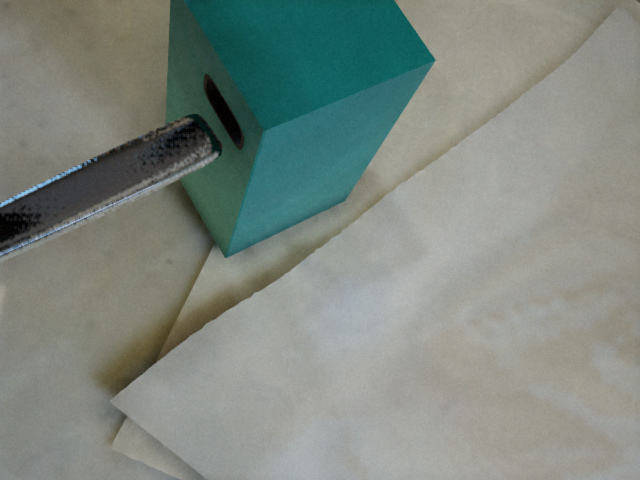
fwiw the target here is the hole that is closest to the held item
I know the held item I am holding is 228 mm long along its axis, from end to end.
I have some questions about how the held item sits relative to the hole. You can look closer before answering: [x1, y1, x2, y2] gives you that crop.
[40, 0, 290, 250]
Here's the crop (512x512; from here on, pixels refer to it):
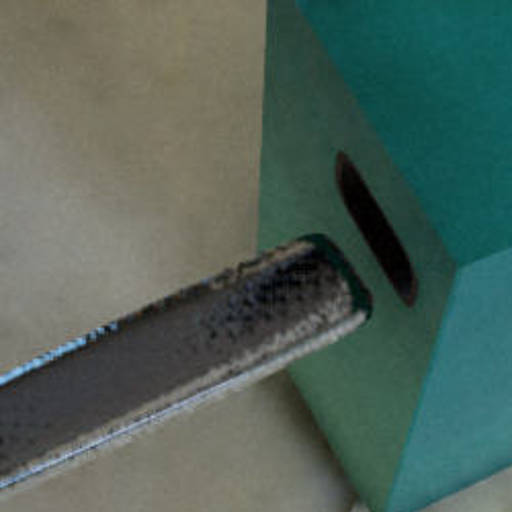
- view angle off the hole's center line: 71 deg
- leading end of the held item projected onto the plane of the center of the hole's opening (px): (386, 258)
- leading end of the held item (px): (353, 271)
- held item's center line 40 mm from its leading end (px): (71, 404)
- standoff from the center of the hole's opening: 4.9 mm
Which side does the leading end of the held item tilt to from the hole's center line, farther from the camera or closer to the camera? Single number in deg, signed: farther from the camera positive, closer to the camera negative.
3
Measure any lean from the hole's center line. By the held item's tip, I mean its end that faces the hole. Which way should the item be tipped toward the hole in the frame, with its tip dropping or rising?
dropping
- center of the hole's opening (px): (375, 229)
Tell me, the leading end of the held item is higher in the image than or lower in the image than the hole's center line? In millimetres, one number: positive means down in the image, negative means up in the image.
4.0
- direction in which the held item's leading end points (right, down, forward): [0.79, -0.47, 0.41]
